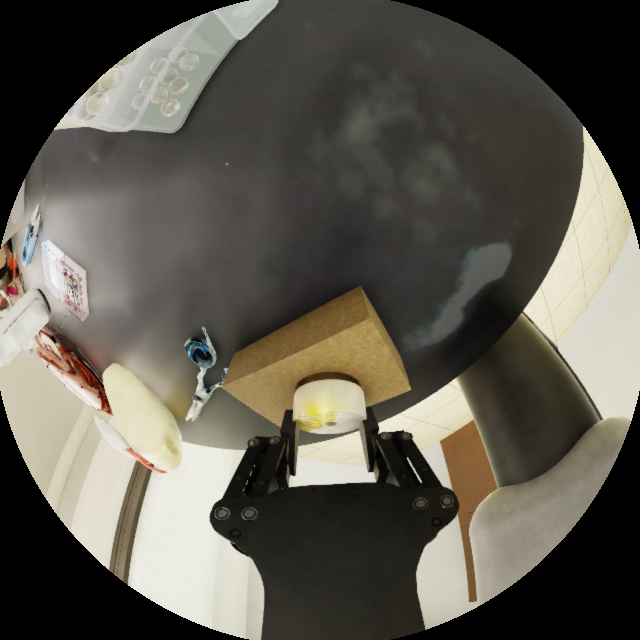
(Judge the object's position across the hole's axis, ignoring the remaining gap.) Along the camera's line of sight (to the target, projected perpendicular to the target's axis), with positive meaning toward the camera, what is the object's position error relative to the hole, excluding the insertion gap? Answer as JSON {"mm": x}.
{"mm": 3.3}
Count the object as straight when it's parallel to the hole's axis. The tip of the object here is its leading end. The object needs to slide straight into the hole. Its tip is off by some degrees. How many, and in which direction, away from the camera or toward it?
8 degrees, toward the camera.
